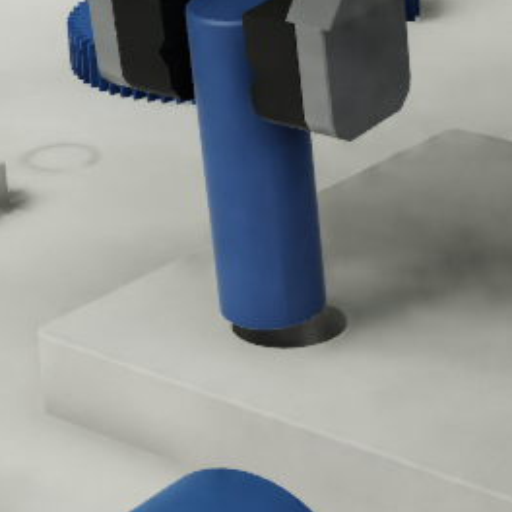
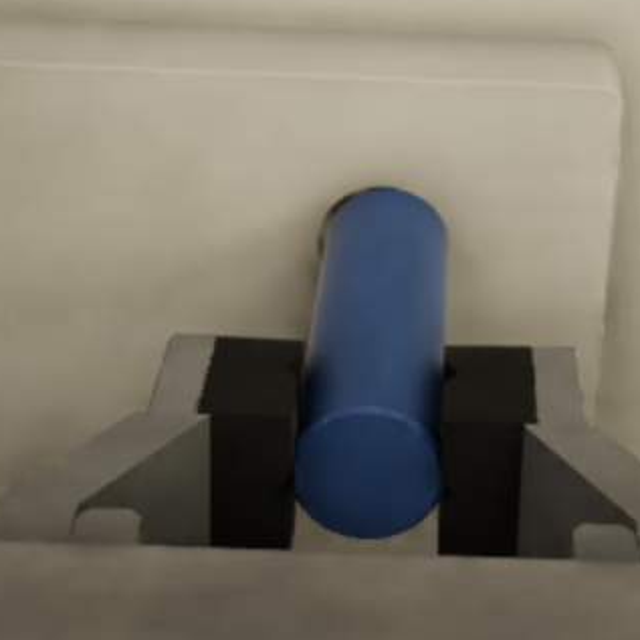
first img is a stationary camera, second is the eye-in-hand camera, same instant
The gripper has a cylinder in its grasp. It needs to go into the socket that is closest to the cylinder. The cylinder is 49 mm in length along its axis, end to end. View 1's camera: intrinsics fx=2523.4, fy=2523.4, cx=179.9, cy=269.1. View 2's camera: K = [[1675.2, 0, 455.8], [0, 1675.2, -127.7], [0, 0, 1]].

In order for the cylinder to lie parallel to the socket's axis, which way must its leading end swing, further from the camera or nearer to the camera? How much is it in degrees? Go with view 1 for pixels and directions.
4 degrees nearer

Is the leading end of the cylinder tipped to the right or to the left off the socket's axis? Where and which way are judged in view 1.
Right

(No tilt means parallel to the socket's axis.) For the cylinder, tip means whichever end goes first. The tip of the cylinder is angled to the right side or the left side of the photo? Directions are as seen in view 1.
It is angled to the right side.

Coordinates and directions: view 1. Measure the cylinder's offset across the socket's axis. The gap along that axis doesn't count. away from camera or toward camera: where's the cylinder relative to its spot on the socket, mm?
toward camera, 1.5 mm

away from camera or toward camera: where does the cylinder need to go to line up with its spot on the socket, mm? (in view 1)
away from camera, 1.5 mm

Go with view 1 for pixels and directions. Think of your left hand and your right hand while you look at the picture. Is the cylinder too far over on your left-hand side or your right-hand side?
It's too far over on the left-hand side.

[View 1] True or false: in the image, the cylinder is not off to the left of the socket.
False
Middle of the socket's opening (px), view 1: (289, 322)
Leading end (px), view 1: (273, 305)
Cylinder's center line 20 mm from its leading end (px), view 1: (260, 185)
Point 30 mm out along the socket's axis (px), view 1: (281, 135)
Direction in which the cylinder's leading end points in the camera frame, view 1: [0.11, 0.88, 0.46]
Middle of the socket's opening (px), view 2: (382, 244)
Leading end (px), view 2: (387, 242)
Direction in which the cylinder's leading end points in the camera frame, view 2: [0.00, -0.28, 0.96]
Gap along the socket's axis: 3.6 mm
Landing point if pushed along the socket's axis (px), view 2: (388, 227)
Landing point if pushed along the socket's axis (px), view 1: (274, 327)

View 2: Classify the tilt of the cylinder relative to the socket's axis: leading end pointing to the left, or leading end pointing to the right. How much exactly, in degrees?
1 degree right
